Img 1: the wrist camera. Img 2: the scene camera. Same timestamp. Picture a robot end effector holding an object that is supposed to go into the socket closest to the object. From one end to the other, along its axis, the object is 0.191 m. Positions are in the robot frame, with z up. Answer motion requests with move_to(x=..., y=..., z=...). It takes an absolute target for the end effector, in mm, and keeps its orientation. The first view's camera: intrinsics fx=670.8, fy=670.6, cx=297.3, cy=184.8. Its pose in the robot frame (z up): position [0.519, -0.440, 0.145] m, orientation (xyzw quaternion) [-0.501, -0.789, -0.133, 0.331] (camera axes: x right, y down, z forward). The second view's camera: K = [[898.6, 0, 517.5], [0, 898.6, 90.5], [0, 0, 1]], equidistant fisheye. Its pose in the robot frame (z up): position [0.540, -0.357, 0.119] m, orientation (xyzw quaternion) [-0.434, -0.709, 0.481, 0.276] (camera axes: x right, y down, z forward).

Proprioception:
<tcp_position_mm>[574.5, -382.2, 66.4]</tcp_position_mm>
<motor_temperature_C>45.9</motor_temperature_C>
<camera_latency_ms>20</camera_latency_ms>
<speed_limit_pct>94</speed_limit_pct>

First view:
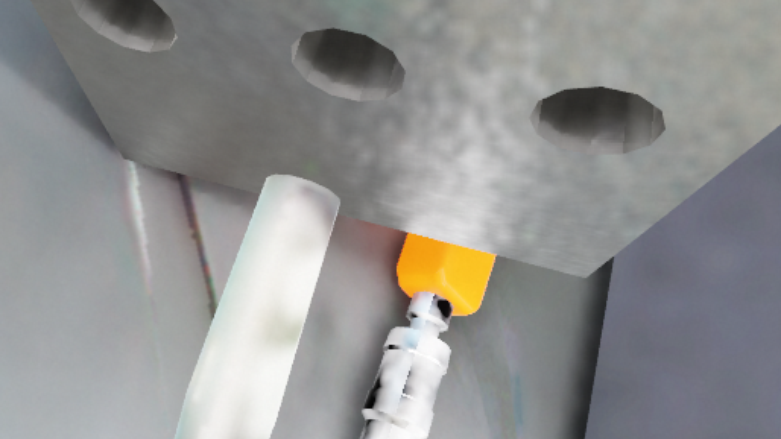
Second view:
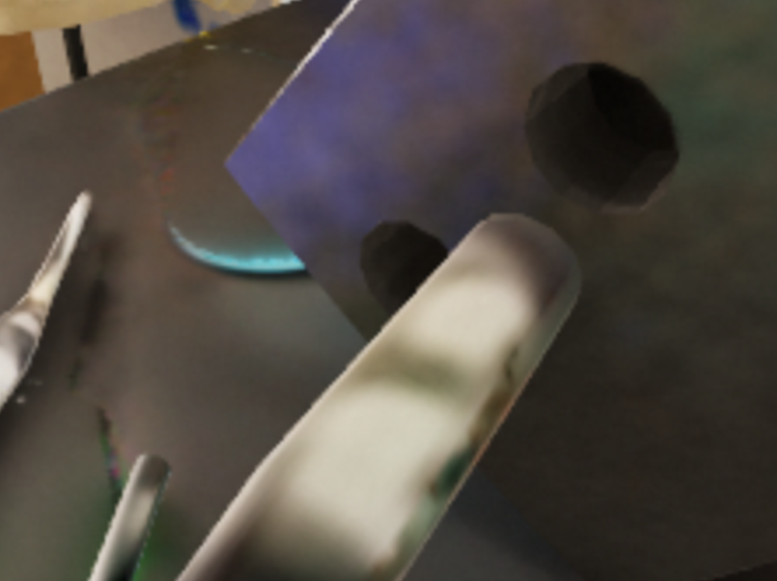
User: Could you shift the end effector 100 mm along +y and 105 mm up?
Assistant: move_to(x=574.5, y=-282.2, z=171.4)
